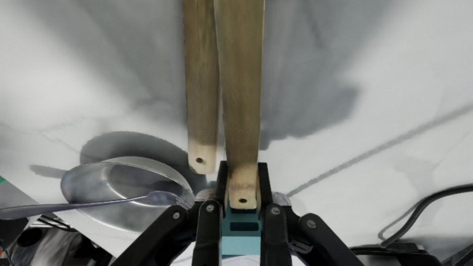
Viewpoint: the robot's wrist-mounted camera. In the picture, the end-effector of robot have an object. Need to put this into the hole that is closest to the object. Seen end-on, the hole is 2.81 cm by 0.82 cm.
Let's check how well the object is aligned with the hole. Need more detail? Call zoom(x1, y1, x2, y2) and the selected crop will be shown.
zoom(190, 150, 290, 250)
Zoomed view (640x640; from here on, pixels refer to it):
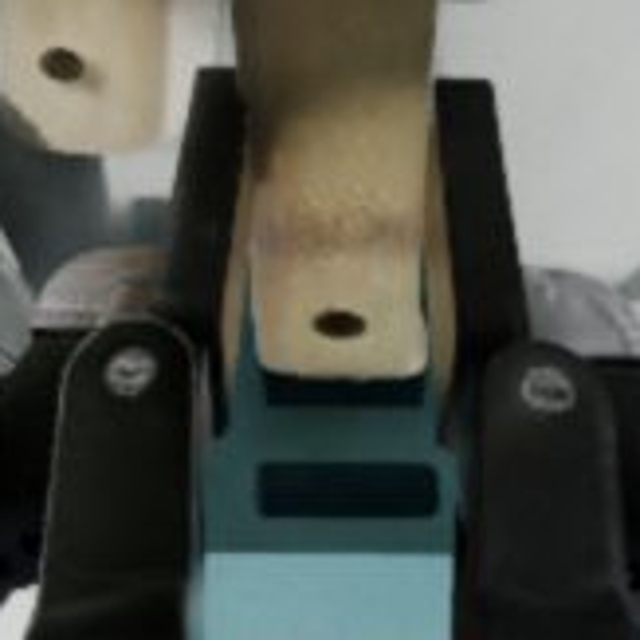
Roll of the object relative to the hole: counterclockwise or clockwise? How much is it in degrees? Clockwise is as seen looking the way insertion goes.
2° clockwise
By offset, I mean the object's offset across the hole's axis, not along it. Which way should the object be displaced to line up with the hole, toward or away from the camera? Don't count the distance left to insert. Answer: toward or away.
toward
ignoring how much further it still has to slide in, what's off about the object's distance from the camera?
it's too far
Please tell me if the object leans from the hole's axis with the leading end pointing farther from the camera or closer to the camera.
Farther
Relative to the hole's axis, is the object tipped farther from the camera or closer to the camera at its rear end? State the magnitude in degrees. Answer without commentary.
4° closer
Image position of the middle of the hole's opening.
(344, 382)
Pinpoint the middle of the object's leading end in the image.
(343, 363)
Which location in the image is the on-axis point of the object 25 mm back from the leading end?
(342, 282)
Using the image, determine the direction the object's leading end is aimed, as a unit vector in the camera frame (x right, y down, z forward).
[0.03, 0.76, 0.65]
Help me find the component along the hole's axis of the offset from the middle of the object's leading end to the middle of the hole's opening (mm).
3.0
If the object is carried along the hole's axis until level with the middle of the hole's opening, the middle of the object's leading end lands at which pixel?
(343, 373)
